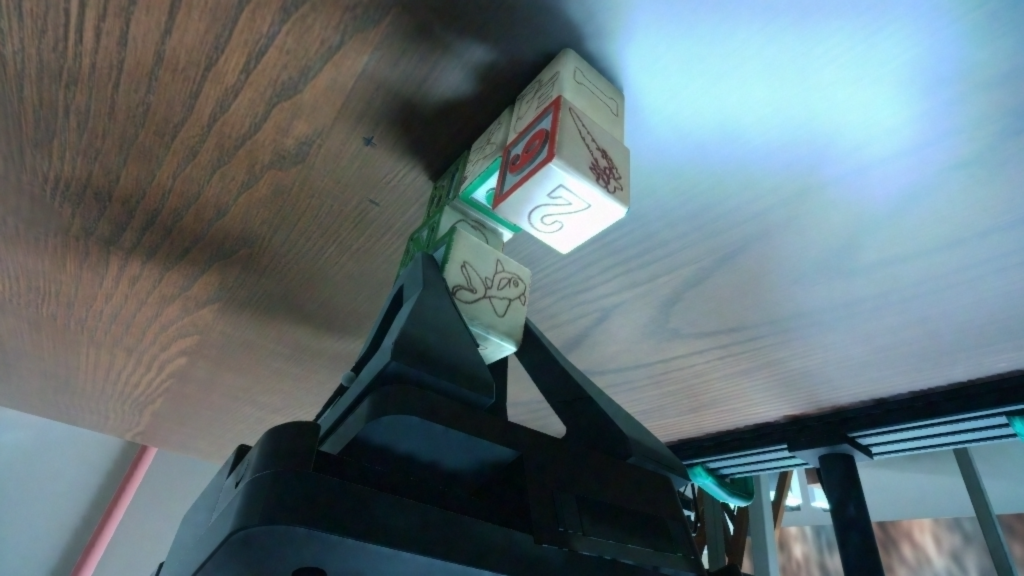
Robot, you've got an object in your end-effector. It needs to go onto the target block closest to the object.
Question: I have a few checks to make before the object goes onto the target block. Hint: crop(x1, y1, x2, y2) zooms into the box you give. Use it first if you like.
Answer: crop(360, 70, 640, 350)
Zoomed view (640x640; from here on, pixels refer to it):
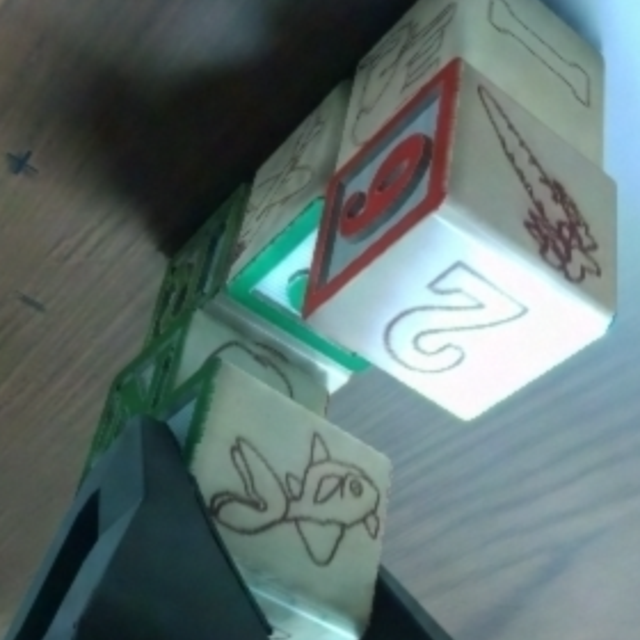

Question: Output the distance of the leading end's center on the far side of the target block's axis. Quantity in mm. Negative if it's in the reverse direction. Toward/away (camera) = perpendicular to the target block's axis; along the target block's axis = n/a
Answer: -4.0
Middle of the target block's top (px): (342, 293)
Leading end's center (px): (250, 447)
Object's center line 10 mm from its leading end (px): (237, 504)
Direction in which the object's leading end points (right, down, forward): [0.14, -0.82, 0.56]
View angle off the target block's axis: 45.9°
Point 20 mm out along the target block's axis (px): (325, 384)
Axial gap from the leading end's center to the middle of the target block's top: 37.8 mm
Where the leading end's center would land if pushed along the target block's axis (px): (292, 264)
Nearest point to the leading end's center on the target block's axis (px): (308, 475)
